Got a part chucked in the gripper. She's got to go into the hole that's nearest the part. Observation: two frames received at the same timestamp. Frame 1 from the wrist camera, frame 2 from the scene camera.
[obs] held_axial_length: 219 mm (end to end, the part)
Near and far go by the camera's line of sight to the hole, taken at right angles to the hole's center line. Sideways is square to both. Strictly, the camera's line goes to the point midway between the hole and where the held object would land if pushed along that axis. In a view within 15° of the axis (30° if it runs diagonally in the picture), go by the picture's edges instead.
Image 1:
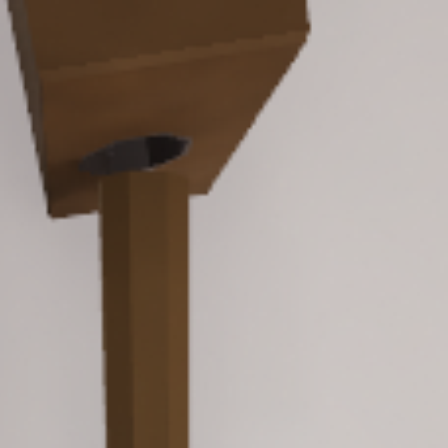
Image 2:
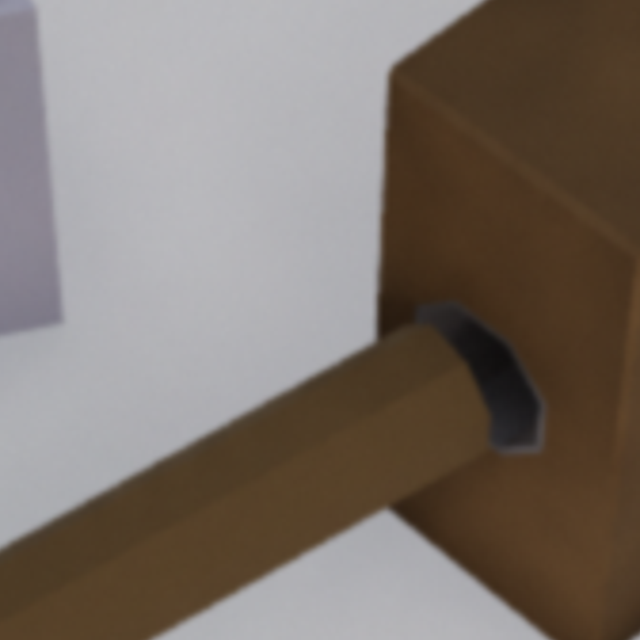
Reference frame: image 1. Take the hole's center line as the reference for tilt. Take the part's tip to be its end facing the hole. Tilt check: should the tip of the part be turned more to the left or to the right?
left

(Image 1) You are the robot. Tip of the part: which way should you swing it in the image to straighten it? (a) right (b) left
b

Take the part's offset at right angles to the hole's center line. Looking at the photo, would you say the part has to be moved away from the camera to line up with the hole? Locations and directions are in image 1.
Yes

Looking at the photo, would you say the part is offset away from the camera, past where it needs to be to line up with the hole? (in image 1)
No
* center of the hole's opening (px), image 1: (135, 155)
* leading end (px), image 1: (143, 182)
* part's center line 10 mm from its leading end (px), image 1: (144, 291)
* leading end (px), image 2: (447, 387)
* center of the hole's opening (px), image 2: (478, 378)
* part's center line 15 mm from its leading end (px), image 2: (243, 501)
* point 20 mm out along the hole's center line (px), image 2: (242, 557)
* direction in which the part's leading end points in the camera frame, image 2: [0.85, -0.45, 0.26]
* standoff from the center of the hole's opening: 2.9 mm
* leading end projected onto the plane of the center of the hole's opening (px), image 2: (480, 361)
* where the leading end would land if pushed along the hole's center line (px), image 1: (137, 150)

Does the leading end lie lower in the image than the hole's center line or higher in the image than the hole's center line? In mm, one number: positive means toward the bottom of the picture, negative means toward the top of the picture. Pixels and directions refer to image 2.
-0.7
